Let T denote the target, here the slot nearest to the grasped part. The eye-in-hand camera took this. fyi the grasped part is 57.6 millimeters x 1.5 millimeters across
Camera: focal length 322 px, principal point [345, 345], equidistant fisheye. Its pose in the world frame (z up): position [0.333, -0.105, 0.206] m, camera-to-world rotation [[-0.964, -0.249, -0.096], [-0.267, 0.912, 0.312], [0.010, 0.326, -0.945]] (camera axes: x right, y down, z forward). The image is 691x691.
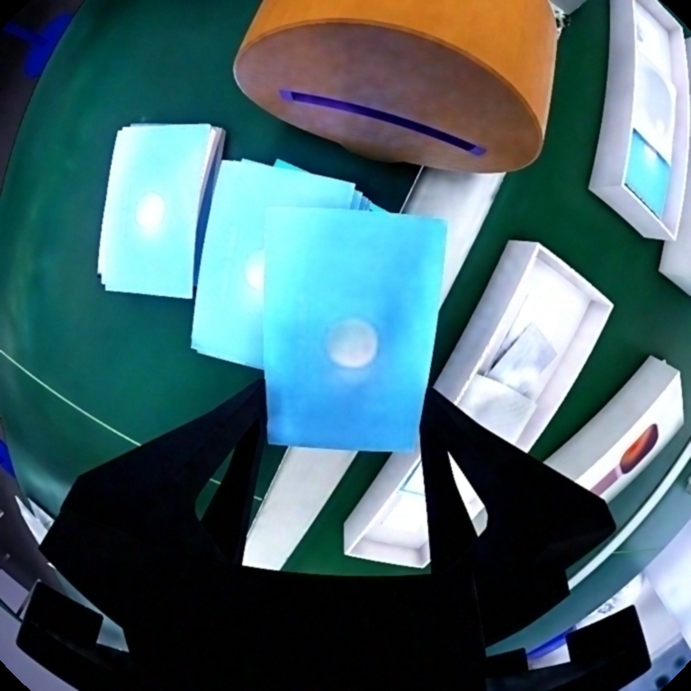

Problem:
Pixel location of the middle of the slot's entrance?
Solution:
[384, 116]

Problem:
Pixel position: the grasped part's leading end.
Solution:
[357, 210]

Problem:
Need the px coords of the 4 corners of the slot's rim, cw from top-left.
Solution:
[290, 91], [476, 146], [468, 151], [293, 100]

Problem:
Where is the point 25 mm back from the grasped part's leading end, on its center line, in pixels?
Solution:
[352, 288]

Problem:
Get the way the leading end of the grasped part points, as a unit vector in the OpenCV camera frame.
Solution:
[0.06, -0.95, -0.31]

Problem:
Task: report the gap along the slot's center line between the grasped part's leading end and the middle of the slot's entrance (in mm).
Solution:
34.8 mm

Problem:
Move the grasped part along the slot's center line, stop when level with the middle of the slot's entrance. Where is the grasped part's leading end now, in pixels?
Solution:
[387, 112]

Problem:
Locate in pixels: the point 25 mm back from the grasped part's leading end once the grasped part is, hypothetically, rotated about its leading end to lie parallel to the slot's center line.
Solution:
[336, 285]

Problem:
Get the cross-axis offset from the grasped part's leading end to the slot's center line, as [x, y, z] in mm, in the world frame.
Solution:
[0.3, 0.0, -4.5]

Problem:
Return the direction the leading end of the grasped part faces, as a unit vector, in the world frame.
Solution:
[0.21, -0.98, -0.02]

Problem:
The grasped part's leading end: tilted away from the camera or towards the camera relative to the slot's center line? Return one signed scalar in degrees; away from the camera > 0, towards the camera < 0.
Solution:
0.7

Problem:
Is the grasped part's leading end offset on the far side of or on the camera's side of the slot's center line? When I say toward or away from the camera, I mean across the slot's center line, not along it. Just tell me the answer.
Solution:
camera's side

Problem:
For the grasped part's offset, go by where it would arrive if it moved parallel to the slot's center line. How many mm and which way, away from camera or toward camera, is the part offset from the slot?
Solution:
4.5 mm toward the camera.

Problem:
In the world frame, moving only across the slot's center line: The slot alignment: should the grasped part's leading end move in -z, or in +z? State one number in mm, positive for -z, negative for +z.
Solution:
4.5

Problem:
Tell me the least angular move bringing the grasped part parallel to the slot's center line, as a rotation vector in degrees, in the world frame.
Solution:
[-1, 0, -12]

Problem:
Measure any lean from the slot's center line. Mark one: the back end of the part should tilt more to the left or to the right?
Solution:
left

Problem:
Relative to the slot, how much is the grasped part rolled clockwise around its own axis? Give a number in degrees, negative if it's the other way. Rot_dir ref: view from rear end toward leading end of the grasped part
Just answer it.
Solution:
-1.1
